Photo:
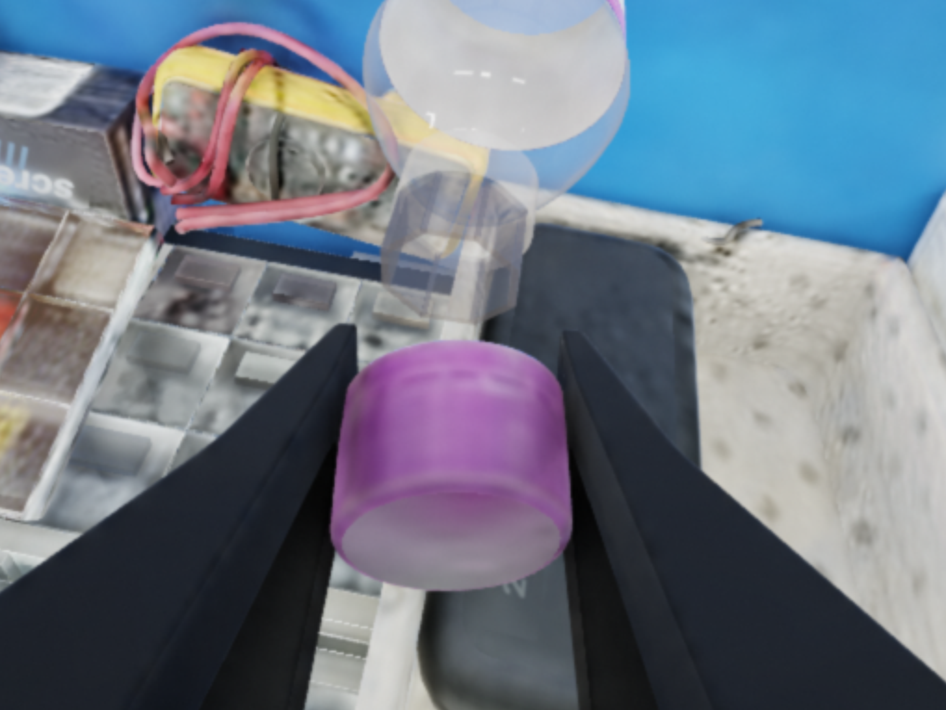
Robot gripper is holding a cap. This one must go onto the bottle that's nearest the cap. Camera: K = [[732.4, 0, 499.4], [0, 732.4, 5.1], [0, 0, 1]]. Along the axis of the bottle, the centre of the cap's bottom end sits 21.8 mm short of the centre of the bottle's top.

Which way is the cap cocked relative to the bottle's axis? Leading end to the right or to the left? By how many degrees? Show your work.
Leading end at (454, 403)
10 mm back along its center line: (453, 481)
If it were straight, that would be at (440, 480)
The difference has a component of 13.1 px to the right
At about 7.87 px/mm, that's 13.1 / 7.87 = 1.7 mm
Its back end leans asin(1.7 / 10) = 10° that way, so its leading end points to the left
=> 10° left

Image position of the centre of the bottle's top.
(448, 278)

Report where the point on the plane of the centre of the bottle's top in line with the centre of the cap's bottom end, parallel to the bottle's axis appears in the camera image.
(479, 271)

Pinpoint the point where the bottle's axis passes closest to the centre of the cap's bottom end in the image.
(419, 408)

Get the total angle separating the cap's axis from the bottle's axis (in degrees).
10
